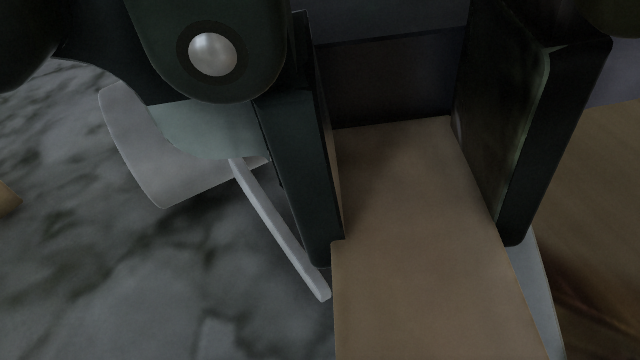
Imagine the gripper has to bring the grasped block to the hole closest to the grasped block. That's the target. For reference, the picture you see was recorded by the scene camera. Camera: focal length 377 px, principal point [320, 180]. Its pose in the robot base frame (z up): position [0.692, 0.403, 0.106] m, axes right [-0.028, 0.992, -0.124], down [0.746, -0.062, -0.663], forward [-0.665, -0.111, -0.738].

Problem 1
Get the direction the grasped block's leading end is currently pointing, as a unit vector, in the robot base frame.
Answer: [-1.00, -0.05, 0.00]
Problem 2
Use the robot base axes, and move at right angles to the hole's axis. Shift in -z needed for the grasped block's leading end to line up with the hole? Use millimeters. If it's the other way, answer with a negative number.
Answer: +3.7
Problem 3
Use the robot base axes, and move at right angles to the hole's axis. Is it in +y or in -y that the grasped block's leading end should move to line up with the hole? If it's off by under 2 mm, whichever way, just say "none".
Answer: none
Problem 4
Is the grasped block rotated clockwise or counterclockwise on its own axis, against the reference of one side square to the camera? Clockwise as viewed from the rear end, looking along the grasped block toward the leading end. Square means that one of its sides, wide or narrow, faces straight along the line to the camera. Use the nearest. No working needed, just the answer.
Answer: Clockwise
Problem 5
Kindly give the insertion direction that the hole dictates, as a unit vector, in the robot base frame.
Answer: [-1.00, -0.05, 0.00]
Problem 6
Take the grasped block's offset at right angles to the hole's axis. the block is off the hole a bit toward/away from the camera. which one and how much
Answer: toward, 3.8 mm
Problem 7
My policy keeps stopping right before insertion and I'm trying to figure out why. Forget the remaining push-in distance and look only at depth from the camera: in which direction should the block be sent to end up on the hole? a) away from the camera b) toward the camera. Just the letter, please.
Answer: a
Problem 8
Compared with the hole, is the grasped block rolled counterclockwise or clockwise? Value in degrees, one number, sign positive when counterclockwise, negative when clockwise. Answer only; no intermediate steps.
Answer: +1
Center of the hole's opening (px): [388, 151]
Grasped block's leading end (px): [387, 148]
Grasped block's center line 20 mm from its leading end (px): [403, 227]
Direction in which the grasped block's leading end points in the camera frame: [-0.02, -0.74, 0.67]
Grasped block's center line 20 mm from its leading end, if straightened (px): [403, 227]
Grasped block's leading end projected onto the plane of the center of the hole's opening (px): [385, 139]
